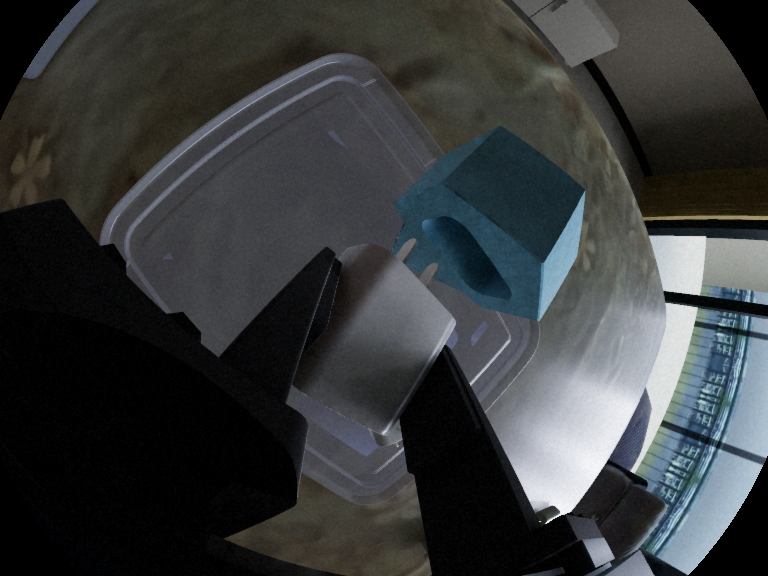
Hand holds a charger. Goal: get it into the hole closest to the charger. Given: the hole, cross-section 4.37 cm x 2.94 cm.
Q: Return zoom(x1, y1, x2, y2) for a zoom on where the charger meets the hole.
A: zoom(270, 30, 680, 440)
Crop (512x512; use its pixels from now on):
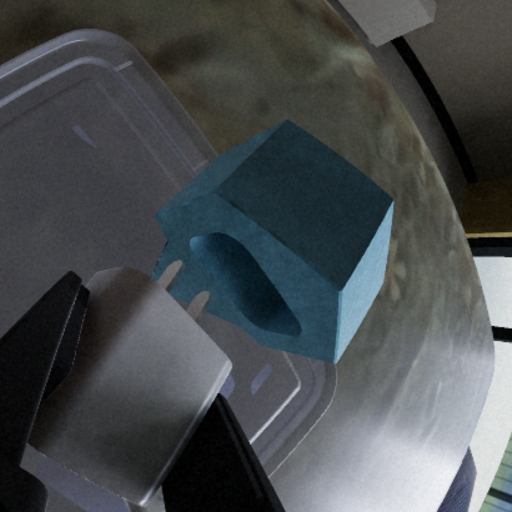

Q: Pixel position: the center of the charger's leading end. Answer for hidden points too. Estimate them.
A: (194, 277)

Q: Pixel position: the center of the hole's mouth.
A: (245, 287)

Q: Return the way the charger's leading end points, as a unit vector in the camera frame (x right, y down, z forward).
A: [0.54, -0.79, 0.30]

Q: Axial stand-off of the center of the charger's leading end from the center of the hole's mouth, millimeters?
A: 12.8 mm

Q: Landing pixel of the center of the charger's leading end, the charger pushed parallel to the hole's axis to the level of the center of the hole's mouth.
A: (221, 247)

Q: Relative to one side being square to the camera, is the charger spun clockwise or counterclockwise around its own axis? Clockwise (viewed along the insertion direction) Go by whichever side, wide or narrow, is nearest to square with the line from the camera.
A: clockwise

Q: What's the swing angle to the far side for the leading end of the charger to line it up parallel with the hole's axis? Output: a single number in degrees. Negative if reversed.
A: -7.3

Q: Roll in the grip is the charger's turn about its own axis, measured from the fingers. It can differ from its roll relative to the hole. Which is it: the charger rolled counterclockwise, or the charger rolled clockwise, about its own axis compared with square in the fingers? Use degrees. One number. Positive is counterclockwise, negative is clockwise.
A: -10.3

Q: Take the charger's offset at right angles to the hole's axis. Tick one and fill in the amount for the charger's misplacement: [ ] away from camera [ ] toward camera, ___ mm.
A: Toward camera, 10.4 mm

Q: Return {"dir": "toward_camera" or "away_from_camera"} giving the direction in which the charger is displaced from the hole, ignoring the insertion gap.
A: {"dir": "toward_camera"}

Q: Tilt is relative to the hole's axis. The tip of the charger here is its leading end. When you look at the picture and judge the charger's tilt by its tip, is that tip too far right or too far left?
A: The tip is too far left.

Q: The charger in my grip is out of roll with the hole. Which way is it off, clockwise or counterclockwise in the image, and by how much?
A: Clockwise, by 6.9°.

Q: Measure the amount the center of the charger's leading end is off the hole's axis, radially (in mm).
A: 17.1
